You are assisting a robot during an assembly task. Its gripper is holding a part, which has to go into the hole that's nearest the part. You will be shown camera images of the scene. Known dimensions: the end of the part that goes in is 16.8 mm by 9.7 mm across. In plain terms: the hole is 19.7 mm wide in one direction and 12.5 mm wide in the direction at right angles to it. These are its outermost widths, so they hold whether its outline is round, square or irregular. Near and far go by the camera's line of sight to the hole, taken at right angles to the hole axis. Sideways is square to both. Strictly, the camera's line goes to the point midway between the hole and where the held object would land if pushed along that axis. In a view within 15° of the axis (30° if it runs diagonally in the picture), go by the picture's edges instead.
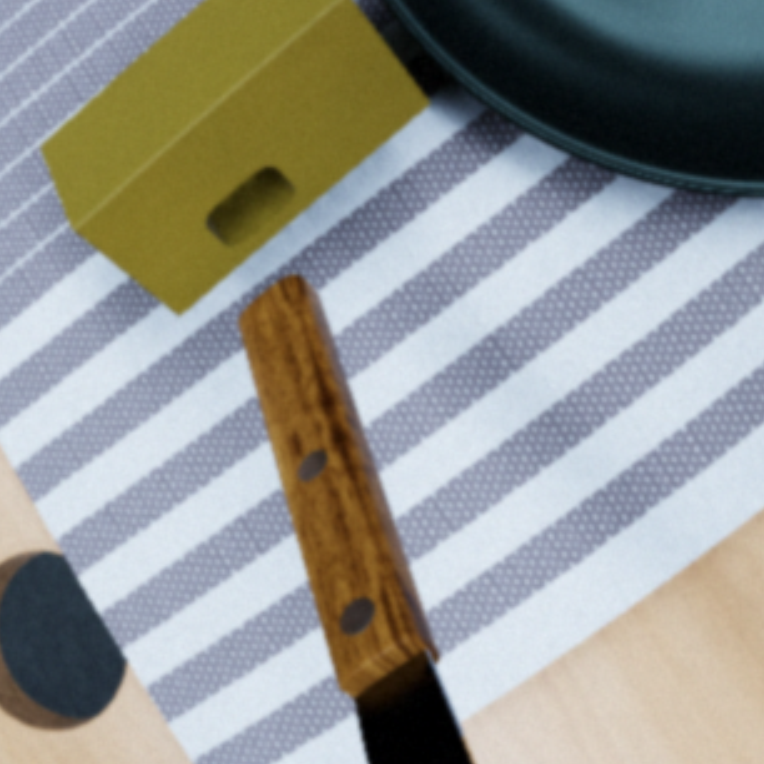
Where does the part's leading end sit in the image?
(275, 301)

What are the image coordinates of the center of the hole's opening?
(250, 207)

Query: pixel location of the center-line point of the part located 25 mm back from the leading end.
(297, 370)

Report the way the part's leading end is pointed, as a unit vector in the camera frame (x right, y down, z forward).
[-0.19, -0.51, 0.84]

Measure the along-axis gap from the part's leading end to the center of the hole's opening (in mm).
21.7

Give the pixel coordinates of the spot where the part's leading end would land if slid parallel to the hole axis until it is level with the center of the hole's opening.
(240, 242)

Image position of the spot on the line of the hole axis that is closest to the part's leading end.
(287, 264)

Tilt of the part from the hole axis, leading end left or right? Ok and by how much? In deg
7° right

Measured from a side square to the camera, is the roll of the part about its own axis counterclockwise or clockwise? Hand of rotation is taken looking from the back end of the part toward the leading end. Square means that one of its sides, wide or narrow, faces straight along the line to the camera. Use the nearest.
counterclockwise

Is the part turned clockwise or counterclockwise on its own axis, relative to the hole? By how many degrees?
2° counterclockwise

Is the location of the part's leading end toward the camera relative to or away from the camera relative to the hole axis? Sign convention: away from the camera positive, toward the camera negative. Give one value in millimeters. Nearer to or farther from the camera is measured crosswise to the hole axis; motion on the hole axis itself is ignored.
7.0

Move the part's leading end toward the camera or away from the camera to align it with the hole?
toward

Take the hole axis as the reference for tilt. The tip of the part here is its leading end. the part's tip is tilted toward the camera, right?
no

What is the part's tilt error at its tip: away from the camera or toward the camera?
The tip is off by 12° away from the camera.
